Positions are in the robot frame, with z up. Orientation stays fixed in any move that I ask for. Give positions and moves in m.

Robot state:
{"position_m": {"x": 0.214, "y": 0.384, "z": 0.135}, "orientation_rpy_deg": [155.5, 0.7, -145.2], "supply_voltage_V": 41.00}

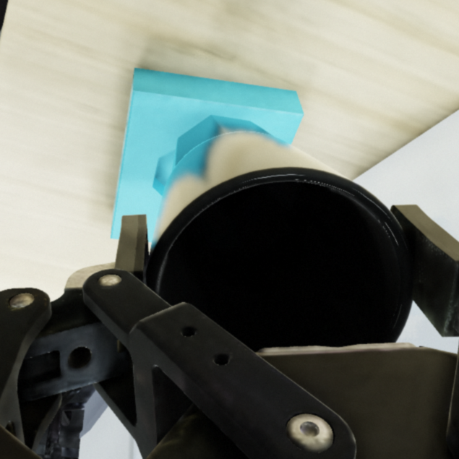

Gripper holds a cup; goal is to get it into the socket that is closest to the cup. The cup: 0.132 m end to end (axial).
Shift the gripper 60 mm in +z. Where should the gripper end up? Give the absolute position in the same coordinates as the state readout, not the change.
{"x": 0.214, "y": 0.384, "z": 0.195}
